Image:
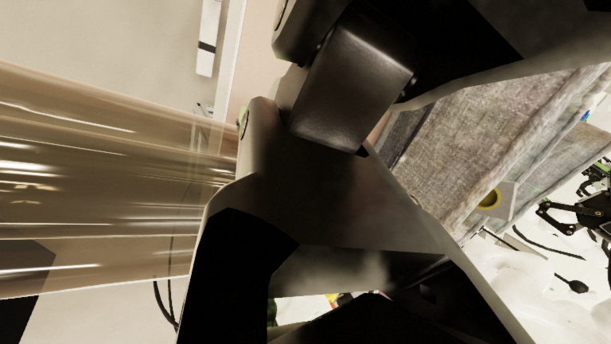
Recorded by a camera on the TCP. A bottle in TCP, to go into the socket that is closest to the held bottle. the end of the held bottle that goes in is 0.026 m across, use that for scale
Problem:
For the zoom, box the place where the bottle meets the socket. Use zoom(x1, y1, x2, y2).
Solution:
zoom(390, 90, 590, 290)
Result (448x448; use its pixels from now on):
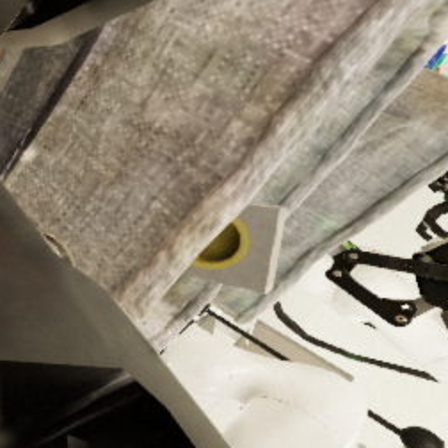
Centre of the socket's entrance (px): x=206, y=237
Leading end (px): x=37, y=271
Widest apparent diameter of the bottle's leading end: 81 px
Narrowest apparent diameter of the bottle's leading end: 75 px
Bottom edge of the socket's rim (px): x=205, y=262
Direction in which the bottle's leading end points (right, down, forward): [0.81, 0.16, 0.56]
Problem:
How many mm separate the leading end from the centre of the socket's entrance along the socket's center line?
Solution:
Unclear at this size: probably 171 to 206 mm. A closer look would settle it.
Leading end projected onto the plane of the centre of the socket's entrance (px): x=209, y=225
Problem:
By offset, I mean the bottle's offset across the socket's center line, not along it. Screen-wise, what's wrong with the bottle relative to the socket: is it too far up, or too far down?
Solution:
It's too far up on the screen.
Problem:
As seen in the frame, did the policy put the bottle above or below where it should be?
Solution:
Above
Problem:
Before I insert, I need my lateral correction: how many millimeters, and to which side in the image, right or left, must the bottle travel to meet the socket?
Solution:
1 mm, left
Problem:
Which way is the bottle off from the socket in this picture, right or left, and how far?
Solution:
Right, 1 mm
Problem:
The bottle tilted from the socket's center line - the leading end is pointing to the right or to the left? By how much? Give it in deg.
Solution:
Hard to tell from this view: somewhere between 4° left and 24° right. I'd look again from closer, or from another side.
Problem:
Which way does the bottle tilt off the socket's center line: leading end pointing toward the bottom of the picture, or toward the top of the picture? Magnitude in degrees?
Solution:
Unclear from this view: somewhere between 2° up and 26° down. I'd look again from closer, or from another side.
